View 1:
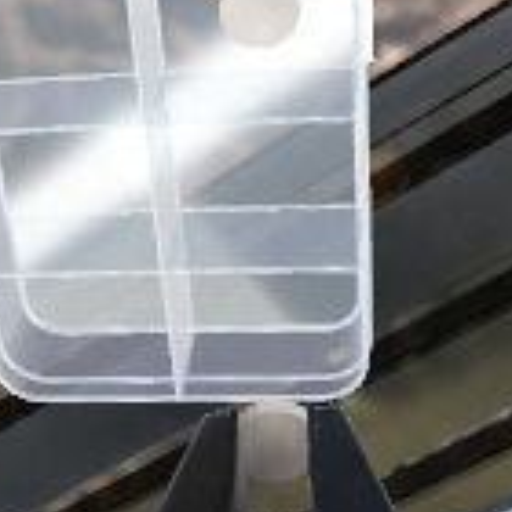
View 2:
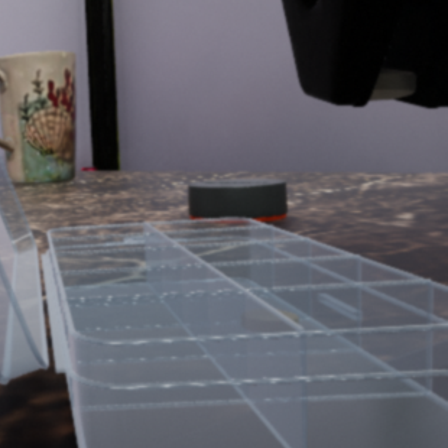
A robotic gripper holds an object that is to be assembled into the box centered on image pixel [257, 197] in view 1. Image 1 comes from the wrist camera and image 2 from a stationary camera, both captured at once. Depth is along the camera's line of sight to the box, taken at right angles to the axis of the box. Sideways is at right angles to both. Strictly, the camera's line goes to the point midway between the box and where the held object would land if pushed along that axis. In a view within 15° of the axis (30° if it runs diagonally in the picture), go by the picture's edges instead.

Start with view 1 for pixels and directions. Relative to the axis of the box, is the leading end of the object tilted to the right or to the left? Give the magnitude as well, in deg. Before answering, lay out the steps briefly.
Leading end at [274, 429]
10 mm back along its center line: [276, 479]
If it were straight, that would be at [270, 479]
The difference has a component of 6.6 px to the right
At about 7.92 px/mm, that's 6.6 / 7.92 = 0.8 mm
Its back end leans asin(0.8 / 10) = 5° that way, so its leading end points to the left
Answer: 5° left

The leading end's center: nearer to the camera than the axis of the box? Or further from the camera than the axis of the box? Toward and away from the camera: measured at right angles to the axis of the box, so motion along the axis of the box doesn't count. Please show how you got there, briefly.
View 1: leading end at [274, 429], box at [257, 197]
View 2: leading end at [370, 100], box at [306, 271]
Let g be the gap along the axis, d the offset away from view 1's camera, and s the offset to the right in view 1
s ≈ 6.1 mm
In view 1 it looks 29.9 mm out along the axis: 0.48 g + 0.88 d - 0.03 s = 29.9
In view 2 it looks 27.1 mm out along the axis: 0.98 g - 0.2 d + 0.04 s = 27.1
Solving: g = 30.9 mm, d = 17.3 mm
Answer: further
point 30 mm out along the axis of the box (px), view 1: [240, 312]
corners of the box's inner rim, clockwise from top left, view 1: [146, 127], [357, 120], [361, 266], [164, 269]
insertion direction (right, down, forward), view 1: [0.09, -0.59, 0.80]
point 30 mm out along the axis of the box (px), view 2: [302, 112]
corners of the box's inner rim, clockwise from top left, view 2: [208, 264], [357, 256], [426, 281], [246, 290]
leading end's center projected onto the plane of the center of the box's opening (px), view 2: [373, 292]
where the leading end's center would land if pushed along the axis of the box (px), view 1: [286, 301]
